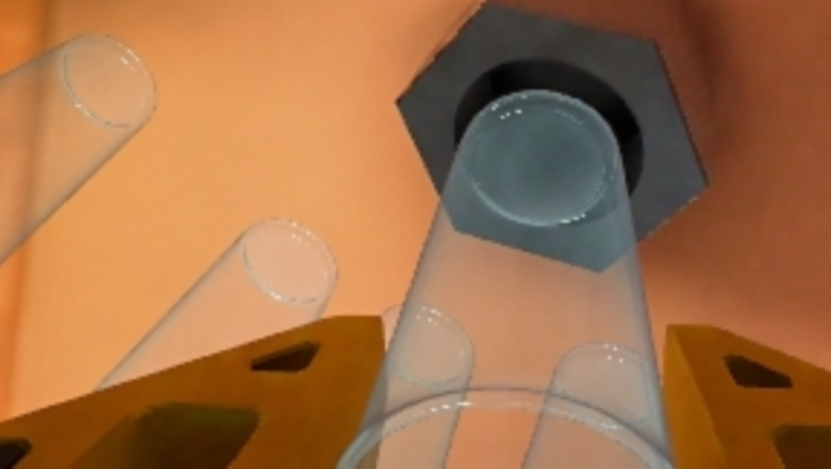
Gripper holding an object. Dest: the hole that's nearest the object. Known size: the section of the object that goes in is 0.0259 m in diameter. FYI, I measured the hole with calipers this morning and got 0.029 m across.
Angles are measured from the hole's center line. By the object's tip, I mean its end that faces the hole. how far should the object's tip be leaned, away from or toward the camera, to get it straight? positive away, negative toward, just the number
-4°

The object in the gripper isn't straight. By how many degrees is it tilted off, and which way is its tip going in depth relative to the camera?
4°, tip away from the camera

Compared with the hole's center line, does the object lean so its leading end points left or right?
left

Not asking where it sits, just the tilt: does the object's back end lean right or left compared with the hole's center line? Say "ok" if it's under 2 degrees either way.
right

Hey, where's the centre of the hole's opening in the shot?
[546, 145]

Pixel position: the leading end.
[539, 160]

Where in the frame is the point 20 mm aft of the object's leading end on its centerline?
[531, 255]

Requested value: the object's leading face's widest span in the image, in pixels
162

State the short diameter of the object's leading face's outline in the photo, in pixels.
137

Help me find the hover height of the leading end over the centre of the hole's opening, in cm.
0.38

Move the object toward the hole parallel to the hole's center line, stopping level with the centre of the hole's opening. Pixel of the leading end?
[545, 145]

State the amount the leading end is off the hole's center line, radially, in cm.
0.02
